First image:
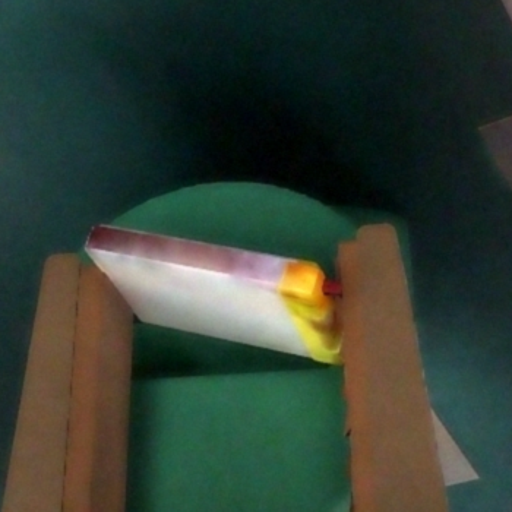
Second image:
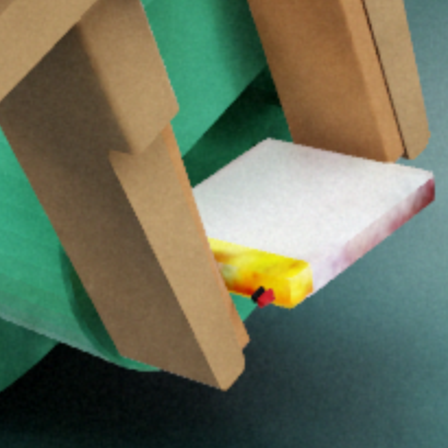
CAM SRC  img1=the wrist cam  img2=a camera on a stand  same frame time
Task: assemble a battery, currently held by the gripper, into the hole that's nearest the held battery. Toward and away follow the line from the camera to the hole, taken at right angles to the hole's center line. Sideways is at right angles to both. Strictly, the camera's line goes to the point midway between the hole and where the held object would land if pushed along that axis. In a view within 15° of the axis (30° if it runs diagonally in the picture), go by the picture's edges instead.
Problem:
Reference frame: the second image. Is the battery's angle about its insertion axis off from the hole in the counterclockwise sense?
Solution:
No.

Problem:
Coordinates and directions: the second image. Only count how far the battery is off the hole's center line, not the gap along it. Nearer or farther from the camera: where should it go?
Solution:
farther

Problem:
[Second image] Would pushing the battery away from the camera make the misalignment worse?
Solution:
No

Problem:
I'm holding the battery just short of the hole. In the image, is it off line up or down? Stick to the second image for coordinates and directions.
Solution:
down

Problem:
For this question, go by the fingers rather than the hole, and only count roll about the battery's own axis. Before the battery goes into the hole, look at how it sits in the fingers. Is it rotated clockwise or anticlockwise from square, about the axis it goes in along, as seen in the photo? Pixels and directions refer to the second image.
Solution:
It's rotated clockwise from square.

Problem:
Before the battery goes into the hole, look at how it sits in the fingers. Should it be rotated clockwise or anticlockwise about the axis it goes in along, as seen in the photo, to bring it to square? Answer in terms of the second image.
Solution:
It should be rotated anticlockwise.

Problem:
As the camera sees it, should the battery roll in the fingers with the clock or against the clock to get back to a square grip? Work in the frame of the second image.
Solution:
against the clock
